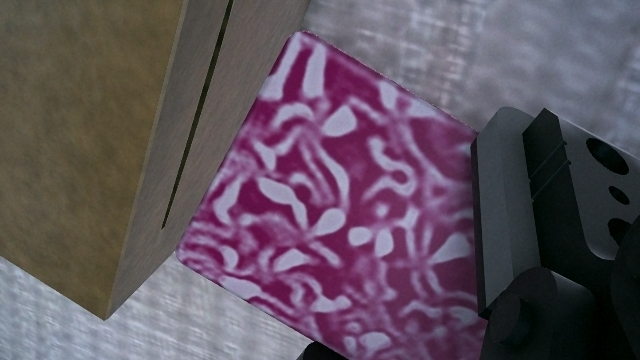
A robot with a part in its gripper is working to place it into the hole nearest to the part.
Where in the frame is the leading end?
(225, 154)
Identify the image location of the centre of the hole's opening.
(198, 113)
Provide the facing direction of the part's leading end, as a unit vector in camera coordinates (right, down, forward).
[-0.86, -0.51, -0.07]
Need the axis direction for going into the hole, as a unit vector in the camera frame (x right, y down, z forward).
[-0.86, -0.49, 0.13]
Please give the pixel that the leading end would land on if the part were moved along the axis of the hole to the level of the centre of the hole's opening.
(176, 126)
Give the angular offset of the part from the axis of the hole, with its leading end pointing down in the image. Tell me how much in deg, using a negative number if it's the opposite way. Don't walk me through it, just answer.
-1
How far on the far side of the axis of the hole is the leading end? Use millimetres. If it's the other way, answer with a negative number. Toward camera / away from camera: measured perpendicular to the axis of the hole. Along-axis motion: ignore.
-6.7
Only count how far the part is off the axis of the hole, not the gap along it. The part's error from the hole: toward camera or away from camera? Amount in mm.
Toward camera, 6.7 mm.
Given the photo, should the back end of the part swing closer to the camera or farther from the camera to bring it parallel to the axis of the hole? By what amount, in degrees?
Closer, 12°
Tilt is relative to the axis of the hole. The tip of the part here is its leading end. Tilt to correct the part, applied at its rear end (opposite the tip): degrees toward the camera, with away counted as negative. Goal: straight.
12°
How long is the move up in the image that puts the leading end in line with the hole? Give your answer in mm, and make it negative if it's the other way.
3.7
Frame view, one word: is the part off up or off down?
down
